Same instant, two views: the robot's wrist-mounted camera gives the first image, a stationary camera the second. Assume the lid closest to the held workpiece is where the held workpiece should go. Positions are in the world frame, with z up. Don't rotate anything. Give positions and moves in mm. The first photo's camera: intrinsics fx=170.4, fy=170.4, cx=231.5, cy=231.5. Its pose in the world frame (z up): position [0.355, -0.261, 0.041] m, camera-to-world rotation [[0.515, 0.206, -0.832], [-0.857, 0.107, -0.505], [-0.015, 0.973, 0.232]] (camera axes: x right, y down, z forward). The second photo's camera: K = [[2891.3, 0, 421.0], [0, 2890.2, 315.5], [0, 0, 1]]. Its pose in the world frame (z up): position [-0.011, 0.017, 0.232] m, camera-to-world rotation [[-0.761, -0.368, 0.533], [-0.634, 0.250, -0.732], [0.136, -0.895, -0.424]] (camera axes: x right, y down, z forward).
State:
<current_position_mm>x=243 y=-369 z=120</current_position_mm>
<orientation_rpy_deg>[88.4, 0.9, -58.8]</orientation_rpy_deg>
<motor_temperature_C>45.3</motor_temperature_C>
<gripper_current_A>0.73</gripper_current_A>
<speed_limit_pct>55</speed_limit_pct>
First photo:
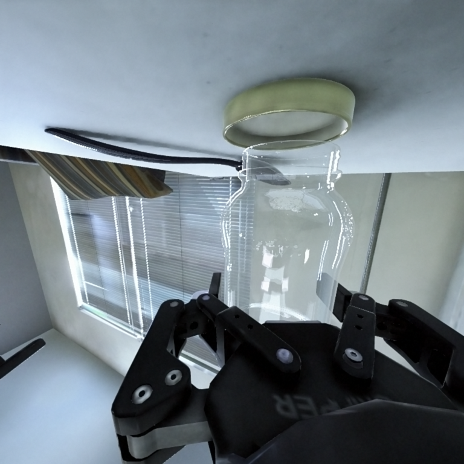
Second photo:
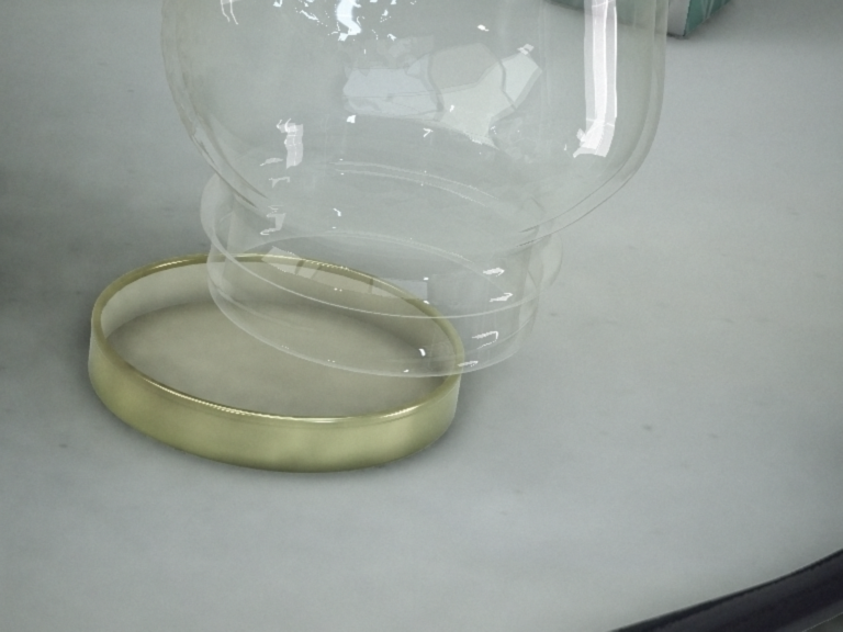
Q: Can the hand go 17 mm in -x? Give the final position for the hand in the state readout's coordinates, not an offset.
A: x=226 y=-369 z=120
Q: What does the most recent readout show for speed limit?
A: 55%
